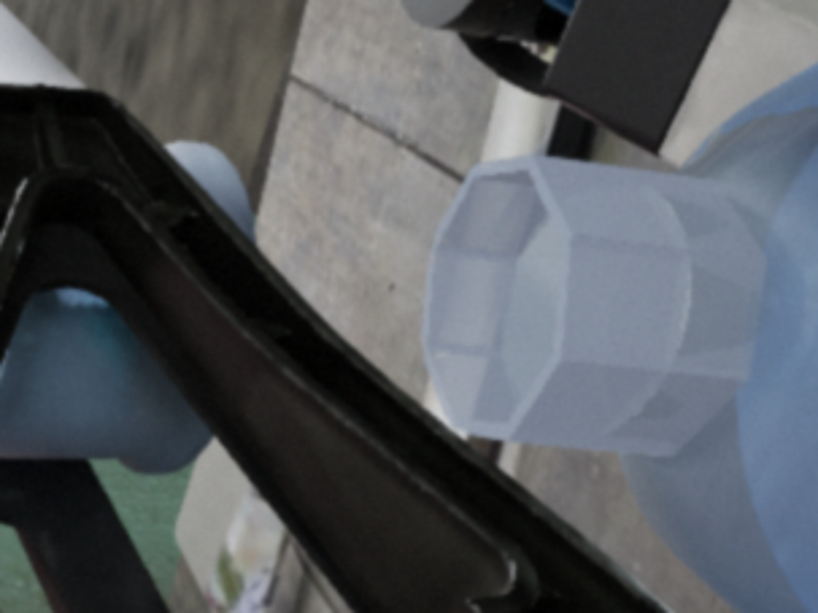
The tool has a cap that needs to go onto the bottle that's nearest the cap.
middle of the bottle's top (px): [489, 295]
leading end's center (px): [171, 308]
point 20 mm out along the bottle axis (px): [293, 268]
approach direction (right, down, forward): [0.97, 0.13, 0.22]
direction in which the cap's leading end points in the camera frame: [0.93, 0.13, 0.36]
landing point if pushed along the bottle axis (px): [424, 340]

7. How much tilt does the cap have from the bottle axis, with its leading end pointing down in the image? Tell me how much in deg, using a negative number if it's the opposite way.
0.0

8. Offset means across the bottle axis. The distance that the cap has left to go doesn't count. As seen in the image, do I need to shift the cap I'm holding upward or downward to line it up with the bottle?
upward

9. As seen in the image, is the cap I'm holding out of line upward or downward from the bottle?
downward

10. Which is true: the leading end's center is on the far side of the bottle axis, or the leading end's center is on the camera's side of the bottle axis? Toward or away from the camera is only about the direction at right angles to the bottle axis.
far side

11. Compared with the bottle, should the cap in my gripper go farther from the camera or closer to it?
It should go closer to the camera.

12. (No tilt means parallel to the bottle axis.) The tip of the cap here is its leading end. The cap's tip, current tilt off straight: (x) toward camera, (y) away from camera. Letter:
y

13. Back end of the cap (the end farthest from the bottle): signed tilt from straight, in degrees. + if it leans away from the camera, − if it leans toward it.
-7.8°
